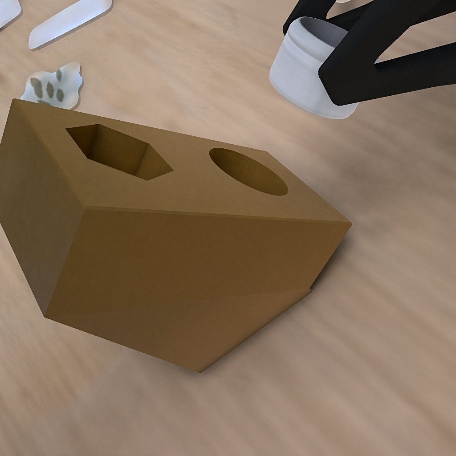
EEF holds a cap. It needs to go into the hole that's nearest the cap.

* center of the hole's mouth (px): (249, 170)
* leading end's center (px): (308, 96)
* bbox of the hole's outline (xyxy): [209, 147, 288, 195]
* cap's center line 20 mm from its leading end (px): (336, 42)
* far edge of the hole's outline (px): (255, 160)
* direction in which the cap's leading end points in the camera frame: [-0.35, 0.72, 0.61]
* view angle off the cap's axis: 71 degrees
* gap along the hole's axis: 36.0 mm
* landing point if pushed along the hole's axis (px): (261, 182)
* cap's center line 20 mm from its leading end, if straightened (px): (338, 41)
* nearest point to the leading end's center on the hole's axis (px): (294, 86)

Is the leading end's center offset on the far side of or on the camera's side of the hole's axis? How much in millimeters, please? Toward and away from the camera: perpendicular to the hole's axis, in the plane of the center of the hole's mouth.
camera's side, 5.3 mm

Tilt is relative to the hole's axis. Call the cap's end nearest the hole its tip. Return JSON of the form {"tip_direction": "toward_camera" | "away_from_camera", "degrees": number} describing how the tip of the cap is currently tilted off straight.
{"tip_direction": "away_from_camera", "degrees": 13}
